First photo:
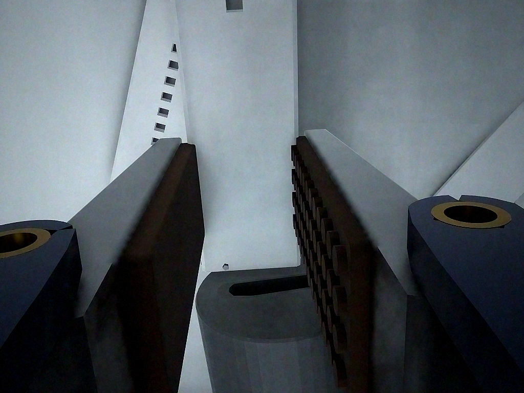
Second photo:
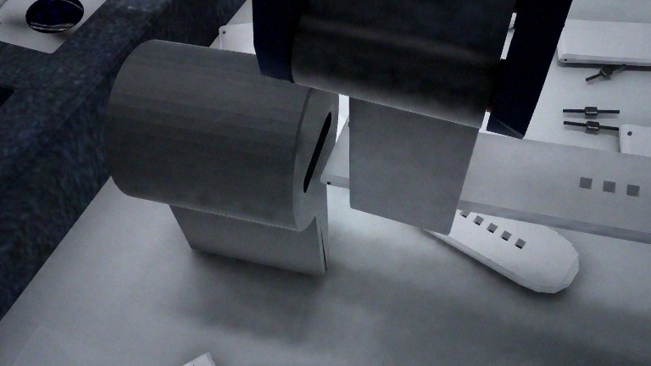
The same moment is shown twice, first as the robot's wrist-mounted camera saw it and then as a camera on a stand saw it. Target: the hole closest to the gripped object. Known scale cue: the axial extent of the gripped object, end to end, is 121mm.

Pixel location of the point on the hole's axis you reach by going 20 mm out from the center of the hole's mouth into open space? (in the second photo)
[406, 165]

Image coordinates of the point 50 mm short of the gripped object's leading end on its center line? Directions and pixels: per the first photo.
[236, 34]

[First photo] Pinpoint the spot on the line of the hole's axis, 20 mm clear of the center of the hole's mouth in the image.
[271, 198]

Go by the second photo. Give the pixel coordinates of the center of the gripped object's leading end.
[335, 146]

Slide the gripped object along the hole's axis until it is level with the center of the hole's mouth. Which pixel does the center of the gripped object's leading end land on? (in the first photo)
[252, 276]

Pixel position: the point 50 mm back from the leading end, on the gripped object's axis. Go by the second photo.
[559, 183]

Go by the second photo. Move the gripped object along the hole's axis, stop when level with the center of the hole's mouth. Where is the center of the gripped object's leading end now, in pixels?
[326, 144]

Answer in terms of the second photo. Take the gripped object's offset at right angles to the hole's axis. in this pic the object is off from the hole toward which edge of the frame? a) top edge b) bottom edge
a

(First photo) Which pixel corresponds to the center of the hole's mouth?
[281, 284]

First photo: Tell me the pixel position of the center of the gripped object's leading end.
[251, 267]

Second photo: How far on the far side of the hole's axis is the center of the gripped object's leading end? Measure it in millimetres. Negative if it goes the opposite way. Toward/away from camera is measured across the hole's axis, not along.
7.9

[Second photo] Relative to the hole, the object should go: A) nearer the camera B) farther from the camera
A

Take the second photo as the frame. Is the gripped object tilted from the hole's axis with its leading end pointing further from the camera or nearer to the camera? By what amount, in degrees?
Further, 7 deg

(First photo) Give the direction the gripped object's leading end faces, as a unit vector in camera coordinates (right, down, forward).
[0.04, 0.89, 0.45]

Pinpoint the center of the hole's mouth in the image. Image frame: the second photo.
[318, 149]

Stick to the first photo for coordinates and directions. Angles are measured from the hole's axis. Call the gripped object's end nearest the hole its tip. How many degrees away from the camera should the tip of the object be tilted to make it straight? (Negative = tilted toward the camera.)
-6°

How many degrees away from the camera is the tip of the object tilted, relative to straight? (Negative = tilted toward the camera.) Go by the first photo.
6°
